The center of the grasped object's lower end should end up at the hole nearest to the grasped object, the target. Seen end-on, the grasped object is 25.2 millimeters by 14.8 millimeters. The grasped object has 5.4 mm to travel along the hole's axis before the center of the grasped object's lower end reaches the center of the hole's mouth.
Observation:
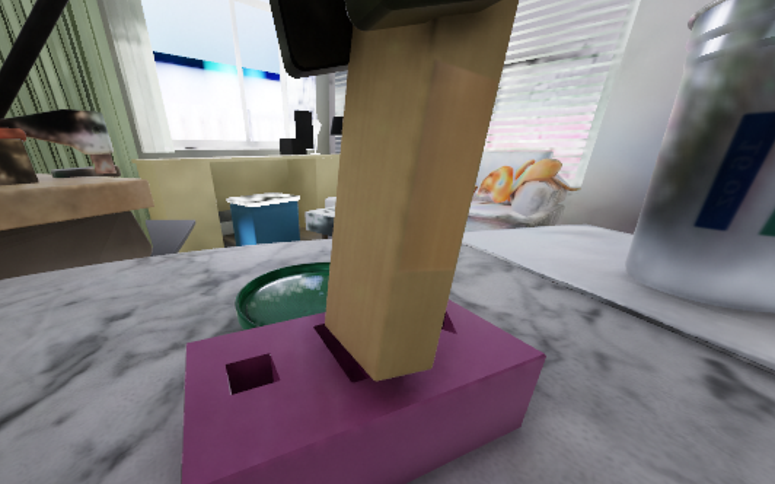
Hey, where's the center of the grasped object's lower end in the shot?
(372, 345)
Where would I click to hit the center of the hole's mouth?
(356, 343)
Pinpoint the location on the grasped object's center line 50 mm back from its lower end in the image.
(409, 105)
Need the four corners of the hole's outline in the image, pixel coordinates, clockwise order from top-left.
(312, 326), (359, 315), (409, 364), (352, 383)
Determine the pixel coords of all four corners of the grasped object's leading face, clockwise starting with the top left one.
(323, 325), (371, 319), (433, 370), (374, 383)
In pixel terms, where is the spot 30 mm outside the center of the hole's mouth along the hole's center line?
(358, 235)
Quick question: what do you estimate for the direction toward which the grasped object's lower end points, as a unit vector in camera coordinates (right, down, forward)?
[-0.09, 0.94, 0.33]
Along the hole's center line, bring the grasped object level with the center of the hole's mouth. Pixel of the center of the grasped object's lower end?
(371, 363)
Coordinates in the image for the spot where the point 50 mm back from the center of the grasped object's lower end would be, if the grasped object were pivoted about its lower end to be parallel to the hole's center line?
(385, 97)
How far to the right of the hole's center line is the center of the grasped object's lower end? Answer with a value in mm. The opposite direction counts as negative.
4.1
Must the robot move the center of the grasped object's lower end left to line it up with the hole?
Yes
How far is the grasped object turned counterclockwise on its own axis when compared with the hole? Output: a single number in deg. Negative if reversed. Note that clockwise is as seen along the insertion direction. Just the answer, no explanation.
0.9
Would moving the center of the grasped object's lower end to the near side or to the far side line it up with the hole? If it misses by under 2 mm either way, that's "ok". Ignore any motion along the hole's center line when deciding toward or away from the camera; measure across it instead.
Far side
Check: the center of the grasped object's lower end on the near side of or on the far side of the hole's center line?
Near side
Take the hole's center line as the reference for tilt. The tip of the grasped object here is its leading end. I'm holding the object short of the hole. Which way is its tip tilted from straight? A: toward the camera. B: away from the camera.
A
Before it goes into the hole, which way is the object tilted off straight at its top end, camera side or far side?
Far side
